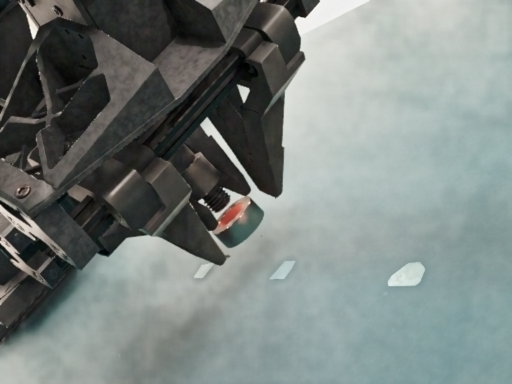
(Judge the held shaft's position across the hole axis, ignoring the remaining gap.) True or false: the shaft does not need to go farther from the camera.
True
